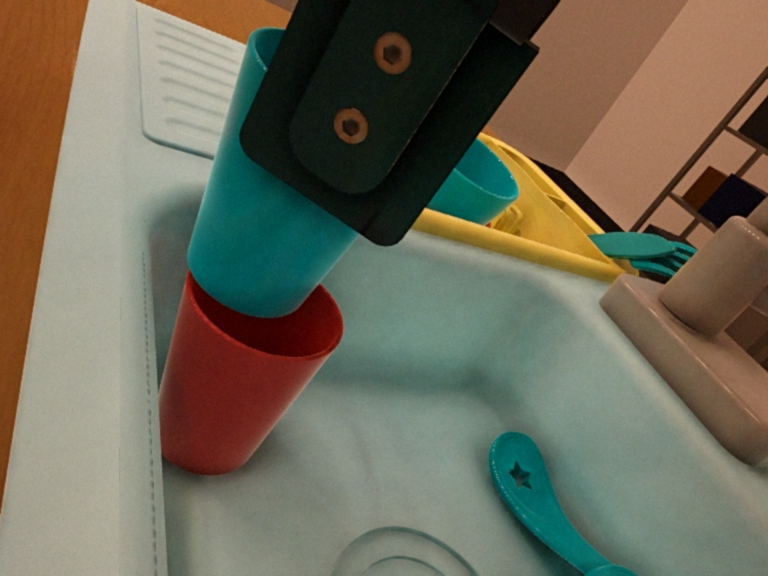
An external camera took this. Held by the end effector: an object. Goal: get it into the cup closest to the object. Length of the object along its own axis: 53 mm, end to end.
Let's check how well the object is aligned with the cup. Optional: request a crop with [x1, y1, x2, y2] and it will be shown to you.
[90, 120, 460, 490]
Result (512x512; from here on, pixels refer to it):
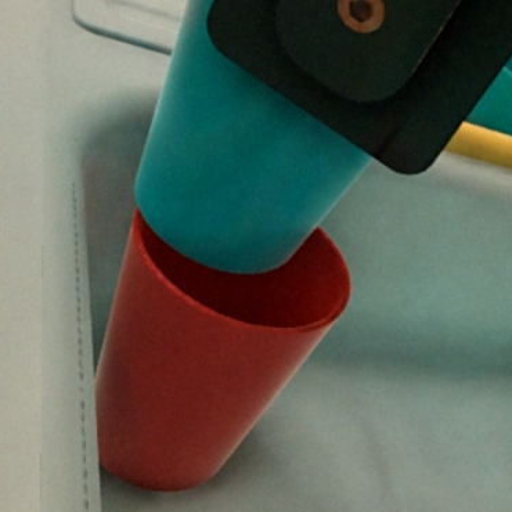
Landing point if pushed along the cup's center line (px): (213, 224)
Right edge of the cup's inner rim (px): (345, 291)
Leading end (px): (220, 210)
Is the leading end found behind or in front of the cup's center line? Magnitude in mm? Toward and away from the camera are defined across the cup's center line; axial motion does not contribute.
2.4 mm behind
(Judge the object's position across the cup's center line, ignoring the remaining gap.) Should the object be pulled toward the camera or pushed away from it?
pulled
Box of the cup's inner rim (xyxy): [142, 181, 344, 326]
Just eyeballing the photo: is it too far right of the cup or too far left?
It's too far left.
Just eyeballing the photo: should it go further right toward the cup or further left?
It should go further right.
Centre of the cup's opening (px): (248, 248)
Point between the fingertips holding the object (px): (368, 53)
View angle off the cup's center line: 55°
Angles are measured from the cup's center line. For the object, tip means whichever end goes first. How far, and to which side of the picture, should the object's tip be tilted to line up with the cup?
3° to the right
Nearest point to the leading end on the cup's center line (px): (255, 234)
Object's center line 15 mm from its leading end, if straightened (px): (249, 144)
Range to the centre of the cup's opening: 14.7 cm
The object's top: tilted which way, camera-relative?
Toward the camera.
